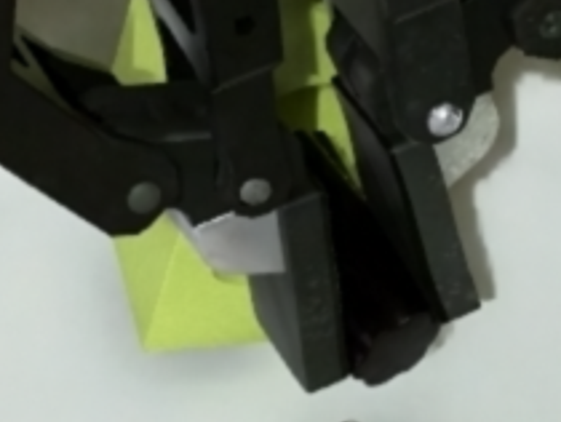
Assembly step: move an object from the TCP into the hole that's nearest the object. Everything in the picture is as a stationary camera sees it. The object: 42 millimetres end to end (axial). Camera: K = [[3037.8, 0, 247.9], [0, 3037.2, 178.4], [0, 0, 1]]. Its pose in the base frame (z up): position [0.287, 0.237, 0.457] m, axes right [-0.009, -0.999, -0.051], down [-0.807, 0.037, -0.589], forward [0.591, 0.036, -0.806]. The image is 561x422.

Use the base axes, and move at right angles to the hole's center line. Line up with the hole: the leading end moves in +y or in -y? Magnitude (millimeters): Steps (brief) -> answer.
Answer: Move right ≈ 5.7 mm, along [0.23, -0.96, 0.15]
Move away from the camera ≈ 0.1 mm, along [0.03, -0.14, -0.99]
y: 5.7 × -0.96 + 0.1 × -0.14 = -5.5 mm
=> 5.5 mm -y
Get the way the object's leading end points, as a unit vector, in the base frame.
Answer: [0.90, 0.43, 0.00]
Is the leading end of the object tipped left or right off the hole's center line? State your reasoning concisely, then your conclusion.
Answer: Leading end at (283,159)
30 mm back along its center line: (369,296)
If it were straight, that would be at (330,309)
The difference has a component of 40.9 px right
At about 6.46 px/mm, that's 40.9 / 6.46 = 6.3 mm
Its rear end leans asin(6.3 / 30) = 12° that way, so its leading end points left
=> Left
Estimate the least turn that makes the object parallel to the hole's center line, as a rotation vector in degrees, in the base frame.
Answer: [0, 0, -12]
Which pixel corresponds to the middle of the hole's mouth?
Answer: (307,121)
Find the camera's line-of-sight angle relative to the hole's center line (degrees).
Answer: 54
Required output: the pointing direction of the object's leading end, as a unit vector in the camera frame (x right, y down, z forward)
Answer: [-0.44, -0.71, 0.55]
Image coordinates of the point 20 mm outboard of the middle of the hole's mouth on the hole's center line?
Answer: (339,218)
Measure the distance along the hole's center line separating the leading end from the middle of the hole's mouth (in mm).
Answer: 5.8
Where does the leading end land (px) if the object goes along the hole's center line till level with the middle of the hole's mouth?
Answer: (274,131)
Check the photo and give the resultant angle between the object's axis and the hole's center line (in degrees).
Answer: 12
